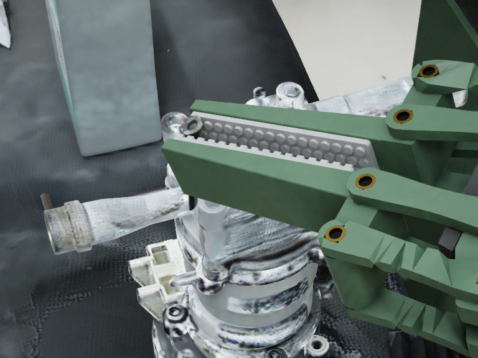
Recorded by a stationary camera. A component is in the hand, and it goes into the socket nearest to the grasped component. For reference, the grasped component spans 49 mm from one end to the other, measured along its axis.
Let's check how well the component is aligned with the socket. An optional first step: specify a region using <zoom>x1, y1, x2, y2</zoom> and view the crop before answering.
<zoom>140, 170, 240, 270</zoom>
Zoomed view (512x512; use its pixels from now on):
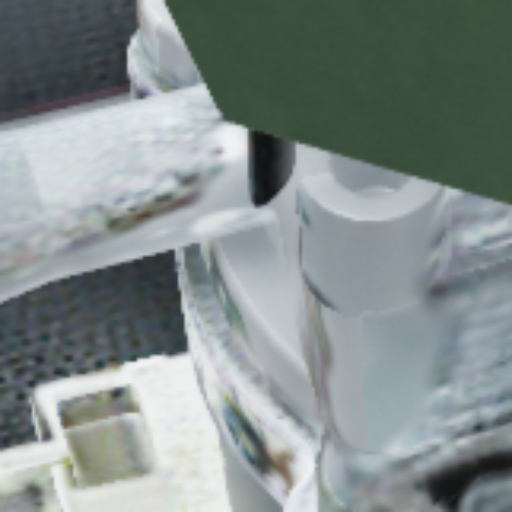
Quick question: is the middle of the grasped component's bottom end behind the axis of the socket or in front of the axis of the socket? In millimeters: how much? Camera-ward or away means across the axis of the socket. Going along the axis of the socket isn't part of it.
8.8 mm in front
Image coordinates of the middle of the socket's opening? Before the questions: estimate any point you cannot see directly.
(373, 159)
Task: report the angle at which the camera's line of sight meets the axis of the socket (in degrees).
40
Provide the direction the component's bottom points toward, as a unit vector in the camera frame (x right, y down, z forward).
[-0.03, 0.56, 0.82]
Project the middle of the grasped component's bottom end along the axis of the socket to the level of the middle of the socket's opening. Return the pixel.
(277, 256)
